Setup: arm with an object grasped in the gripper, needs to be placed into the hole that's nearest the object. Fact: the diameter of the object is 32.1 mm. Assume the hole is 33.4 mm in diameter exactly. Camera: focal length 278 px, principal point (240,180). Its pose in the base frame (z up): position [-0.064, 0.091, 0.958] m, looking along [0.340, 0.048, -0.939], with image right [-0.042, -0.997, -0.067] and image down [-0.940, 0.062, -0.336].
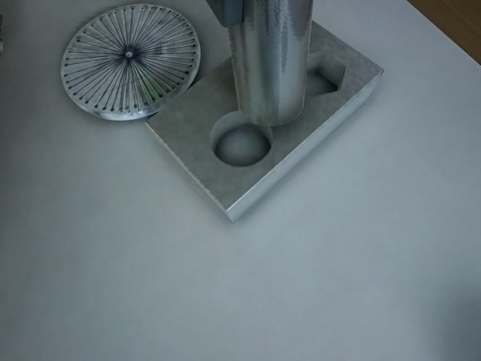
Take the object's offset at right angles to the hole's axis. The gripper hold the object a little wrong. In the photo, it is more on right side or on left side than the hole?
Right side
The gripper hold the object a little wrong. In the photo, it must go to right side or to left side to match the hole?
Left side
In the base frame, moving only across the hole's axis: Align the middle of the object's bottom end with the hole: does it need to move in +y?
Yes
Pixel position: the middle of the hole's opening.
(241,137)
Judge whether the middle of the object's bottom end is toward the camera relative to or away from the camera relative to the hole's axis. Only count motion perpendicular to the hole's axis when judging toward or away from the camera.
Away
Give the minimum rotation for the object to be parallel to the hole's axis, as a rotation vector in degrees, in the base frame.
[2, -16, 0]
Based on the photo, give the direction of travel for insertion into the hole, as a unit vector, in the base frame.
[0.00, 0.00, -1.00]
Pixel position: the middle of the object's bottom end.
(270,104)
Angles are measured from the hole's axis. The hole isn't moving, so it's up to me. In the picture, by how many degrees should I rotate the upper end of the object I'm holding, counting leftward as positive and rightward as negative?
-2°
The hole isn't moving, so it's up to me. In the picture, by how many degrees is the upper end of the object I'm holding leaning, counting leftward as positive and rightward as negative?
2°
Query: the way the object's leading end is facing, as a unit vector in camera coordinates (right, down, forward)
[0.11, 0.58, 0.81]
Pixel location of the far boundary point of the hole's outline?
(240,110)
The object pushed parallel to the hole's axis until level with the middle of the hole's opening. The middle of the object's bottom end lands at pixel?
(269,117)
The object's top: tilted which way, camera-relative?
Away from the camera.
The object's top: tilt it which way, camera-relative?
Toward the camera.
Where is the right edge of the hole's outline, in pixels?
(272,136)
